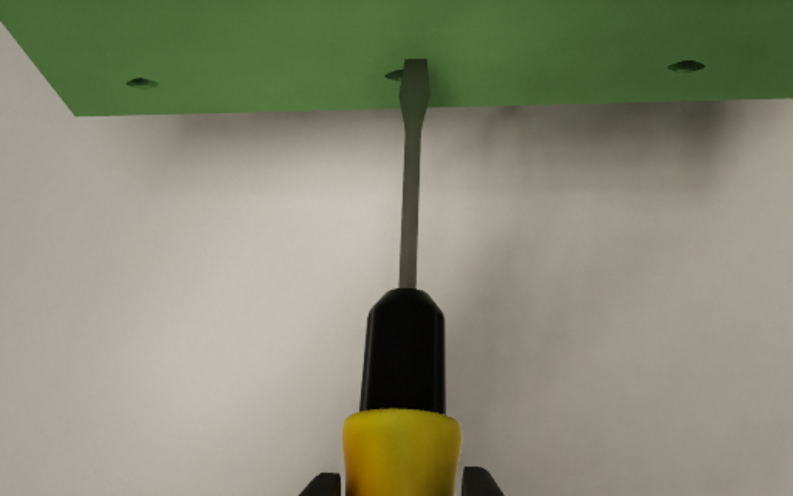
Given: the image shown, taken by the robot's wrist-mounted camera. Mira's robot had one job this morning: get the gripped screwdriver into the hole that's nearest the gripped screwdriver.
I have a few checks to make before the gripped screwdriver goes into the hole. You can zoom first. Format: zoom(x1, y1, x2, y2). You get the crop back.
zoom(270, 0, 540, 270)
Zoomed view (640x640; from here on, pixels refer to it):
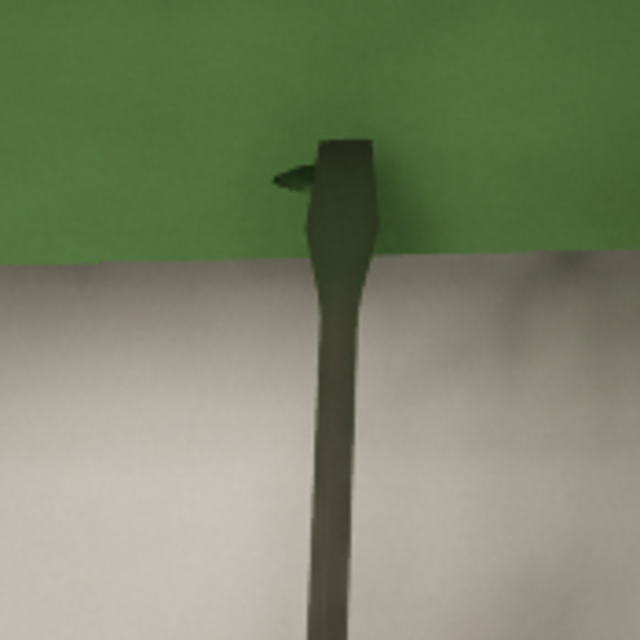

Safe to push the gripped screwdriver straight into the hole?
Not yet. Shift the gripped screwdriver 2 mm left and 7 mm away from the camera. Then push it straight in.
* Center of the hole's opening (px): x=313, y=179
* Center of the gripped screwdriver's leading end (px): x=345, y=140
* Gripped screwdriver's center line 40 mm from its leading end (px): x=327, y=621
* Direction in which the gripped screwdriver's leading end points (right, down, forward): [0.04, -0.90, 0.43]
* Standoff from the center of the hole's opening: 2 mm
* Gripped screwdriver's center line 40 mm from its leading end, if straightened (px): x=316, y=615
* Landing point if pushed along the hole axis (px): x=346, y=120
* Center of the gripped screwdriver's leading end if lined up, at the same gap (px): x=311, y=199
